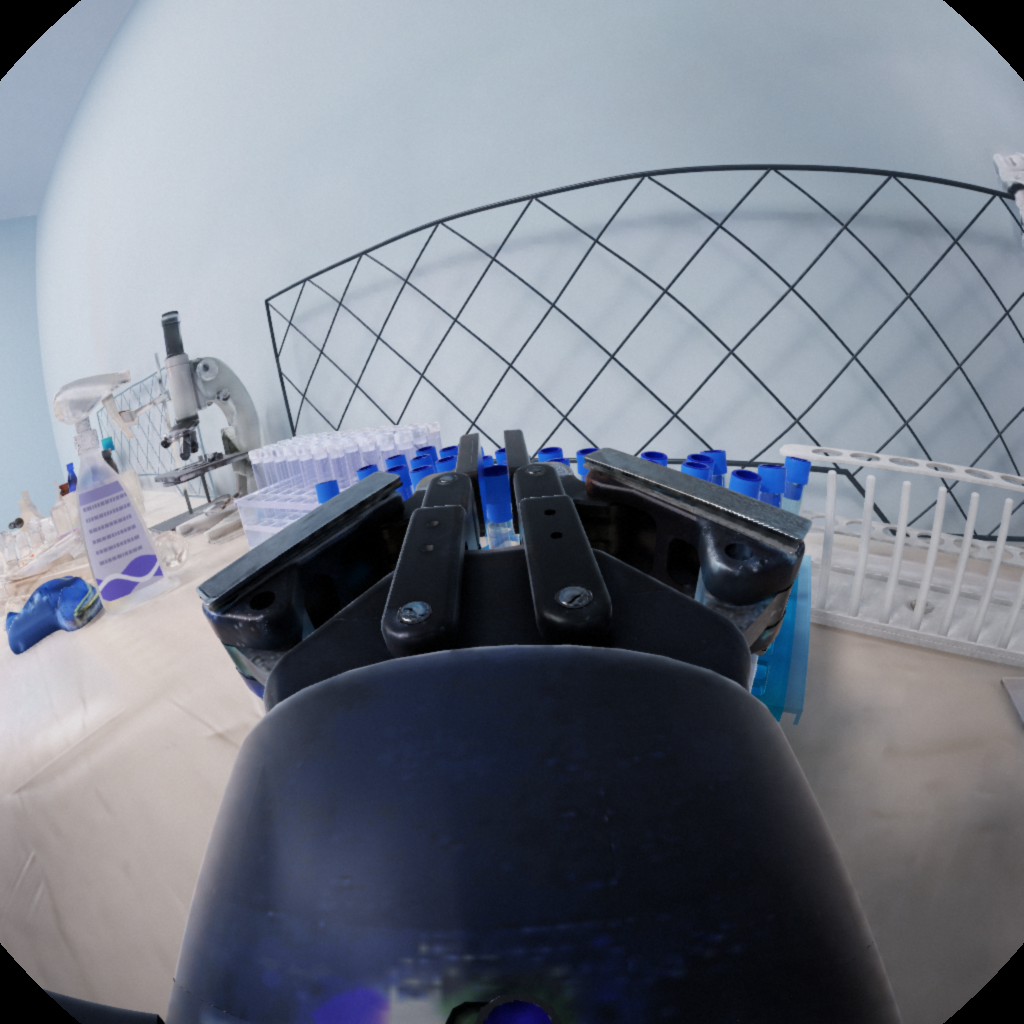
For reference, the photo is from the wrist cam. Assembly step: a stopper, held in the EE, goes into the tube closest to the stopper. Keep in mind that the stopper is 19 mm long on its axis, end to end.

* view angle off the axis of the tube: 69.3°

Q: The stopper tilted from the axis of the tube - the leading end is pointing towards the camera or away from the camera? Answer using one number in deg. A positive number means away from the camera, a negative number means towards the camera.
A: 3.4
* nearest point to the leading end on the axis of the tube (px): (500, 518)
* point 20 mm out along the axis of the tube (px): (494, 473)
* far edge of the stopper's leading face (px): (500, 513)
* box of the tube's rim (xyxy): [488, 519, 514, 529]
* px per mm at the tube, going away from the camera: 0.9
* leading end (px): (501, 518)
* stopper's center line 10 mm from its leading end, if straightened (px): (497, 492)
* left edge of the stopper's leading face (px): (487, 519)
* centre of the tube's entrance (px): (501, 524)
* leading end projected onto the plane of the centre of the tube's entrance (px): (502, 524)

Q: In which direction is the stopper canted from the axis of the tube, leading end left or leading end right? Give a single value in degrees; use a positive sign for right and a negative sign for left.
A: -0.4
